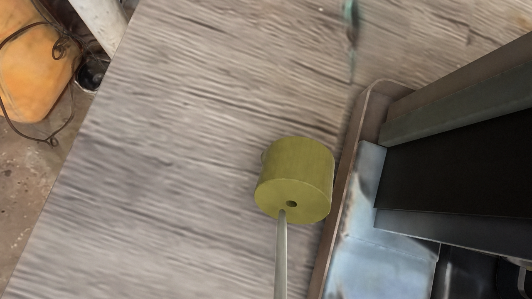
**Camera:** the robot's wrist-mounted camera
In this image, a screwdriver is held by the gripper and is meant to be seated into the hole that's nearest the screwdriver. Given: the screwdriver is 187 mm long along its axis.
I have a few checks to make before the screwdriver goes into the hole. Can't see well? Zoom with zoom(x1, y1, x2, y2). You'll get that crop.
zoom(220, 180, 320, 280)
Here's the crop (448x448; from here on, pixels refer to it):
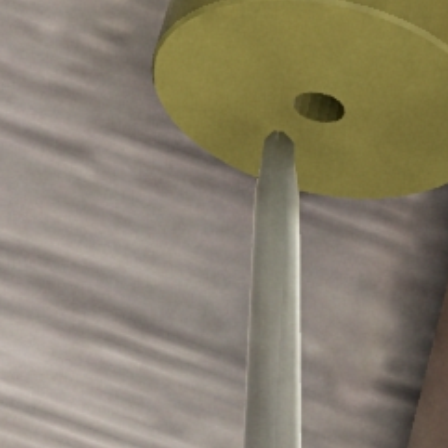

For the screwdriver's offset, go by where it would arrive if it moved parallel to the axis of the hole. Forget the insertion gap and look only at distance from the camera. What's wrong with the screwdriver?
Too far from the camera.

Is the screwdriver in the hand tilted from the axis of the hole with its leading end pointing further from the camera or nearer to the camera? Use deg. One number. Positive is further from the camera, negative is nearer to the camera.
+25

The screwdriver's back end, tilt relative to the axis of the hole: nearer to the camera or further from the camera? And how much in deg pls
nearer, 25°

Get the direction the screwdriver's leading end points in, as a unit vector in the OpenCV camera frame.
[0.06, -0.38, 0.92]

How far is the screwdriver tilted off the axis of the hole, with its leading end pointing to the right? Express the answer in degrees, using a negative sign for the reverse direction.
-7

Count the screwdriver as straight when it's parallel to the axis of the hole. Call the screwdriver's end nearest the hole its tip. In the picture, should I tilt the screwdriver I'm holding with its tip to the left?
No

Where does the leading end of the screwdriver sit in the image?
(278, 134)

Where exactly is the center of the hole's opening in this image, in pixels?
(319, 107)

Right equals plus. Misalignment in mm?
-4.1 mm

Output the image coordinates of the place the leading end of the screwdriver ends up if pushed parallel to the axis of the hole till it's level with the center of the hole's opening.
(283, 110)

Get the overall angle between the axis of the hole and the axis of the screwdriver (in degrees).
26°
